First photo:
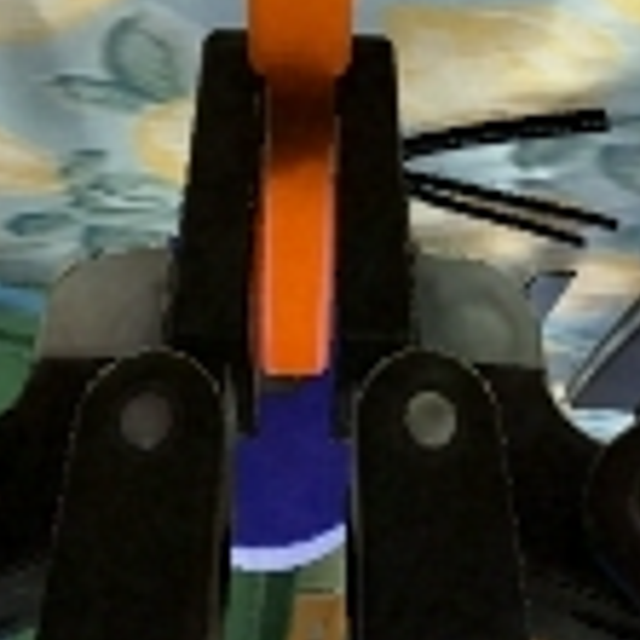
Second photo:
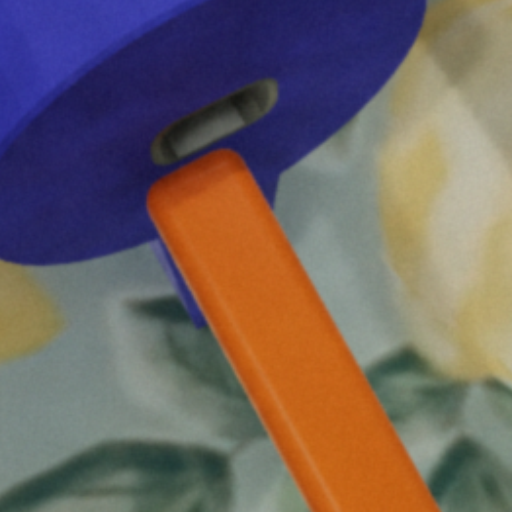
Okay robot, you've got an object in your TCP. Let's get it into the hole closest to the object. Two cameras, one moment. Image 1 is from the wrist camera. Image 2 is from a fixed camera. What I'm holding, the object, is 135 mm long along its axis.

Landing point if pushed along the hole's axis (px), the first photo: (294, 362)
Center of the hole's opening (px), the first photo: (263, 362)
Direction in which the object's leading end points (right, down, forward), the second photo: [-0.51, -0.84, 0.18]
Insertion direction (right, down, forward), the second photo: [-0.53, -0.78, 0.33]
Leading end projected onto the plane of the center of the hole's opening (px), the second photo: (172, 144)
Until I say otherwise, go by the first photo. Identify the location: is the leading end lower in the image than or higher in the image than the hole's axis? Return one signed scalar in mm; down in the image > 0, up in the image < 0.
0.0
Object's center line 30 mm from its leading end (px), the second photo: (326, 422)
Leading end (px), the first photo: (294, 358)
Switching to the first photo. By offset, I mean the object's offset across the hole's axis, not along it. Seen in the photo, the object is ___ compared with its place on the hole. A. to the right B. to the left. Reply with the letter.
A
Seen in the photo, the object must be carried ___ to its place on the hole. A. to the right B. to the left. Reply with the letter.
B
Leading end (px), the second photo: (185, 167)
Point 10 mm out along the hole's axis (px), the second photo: (261, 198)
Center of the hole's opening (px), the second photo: (215, 122)
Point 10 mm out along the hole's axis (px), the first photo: (262, 348)
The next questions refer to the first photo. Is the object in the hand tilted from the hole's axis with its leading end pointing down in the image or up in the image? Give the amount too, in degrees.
Down, 9°
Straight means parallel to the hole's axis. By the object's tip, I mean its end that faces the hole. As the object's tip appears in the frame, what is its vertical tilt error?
Tip tilted down
